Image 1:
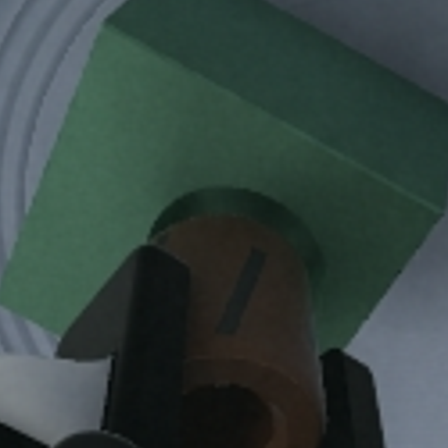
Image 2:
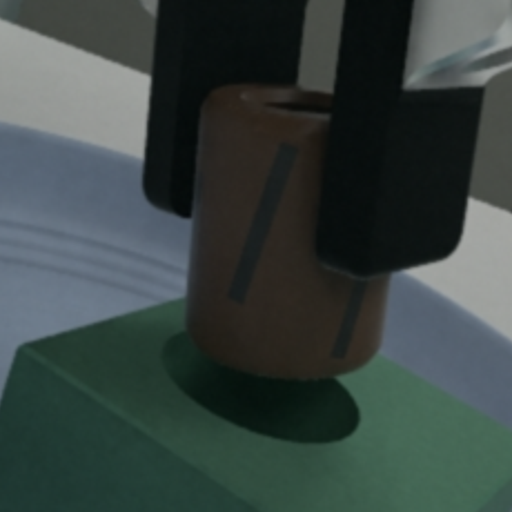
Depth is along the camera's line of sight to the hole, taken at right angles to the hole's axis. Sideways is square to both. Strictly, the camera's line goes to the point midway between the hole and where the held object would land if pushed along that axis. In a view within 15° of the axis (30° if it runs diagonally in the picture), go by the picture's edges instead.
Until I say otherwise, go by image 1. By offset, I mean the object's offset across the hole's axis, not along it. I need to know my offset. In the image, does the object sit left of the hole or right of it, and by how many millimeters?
Left of it, 1.0 mm
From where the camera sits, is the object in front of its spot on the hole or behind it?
in front
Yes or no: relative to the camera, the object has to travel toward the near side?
No
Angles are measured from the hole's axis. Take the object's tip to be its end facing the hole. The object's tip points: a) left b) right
a
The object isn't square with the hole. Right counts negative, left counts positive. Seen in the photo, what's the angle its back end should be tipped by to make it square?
14°
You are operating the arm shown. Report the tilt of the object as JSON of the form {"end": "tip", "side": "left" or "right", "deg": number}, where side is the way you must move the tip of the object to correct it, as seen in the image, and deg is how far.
{"end": "tip", "side": "right", "deg": 14}
